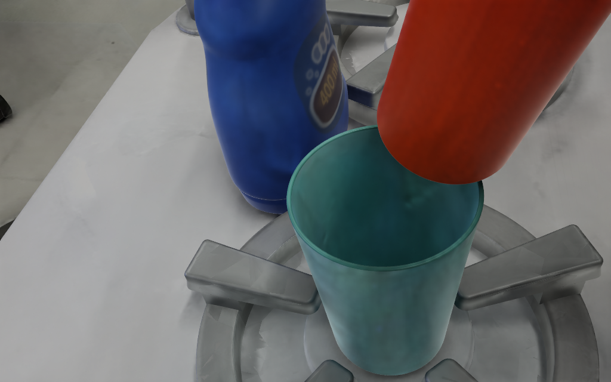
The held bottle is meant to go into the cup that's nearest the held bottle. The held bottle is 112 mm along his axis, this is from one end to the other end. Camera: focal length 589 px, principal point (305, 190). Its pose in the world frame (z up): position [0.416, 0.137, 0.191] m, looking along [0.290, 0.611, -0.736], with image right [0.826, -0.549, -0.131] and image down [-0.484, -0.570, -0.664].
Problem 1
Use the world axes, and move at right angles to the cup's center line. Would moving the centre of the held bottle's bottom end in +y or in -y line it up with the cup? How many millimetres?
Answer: -y, 1.3 mm

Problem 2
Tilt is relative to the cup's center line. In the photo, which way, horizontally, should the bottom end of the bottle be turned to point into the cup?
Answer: Right

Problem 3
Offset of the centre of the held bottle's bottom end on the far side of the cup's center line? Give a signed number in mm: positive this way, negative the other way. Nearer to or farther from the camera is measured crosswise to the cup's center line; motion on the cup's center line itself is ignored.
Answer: 14.8

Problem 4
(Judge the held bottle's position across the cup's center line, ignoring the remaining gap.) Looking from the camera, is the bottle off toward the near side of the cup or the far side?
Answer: Far side

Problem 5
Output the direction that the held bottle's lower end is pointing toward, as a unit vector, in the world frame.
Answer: [-0.03, 0.31, -0.95]

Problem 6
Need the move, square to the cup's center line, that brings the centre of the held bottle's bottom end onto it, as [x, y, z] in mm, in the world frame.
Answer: [-21.2, -1.3, 0.0]

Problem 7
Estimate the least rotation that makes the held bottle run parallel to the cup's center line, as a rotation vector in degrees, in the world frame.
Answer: [-18, -2, 0]

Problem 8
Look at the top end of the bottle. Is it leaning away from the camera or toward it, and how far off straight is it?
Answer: Toward the camera, 13 degrees
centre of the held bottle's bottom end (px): (444, 125)
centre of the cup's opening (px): (382, 189)
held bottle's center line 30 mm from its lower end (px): (484, 43)
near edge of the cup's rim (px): (378, 267)
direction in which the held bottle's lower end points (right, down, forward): [-0.07, 0.47, 0.88]
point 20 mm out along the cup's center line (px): (379, 130)
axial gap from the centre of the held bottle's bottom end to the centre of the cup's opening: 7.6 mm
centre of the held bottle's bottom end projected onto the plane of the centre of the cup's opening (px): (443, 147)
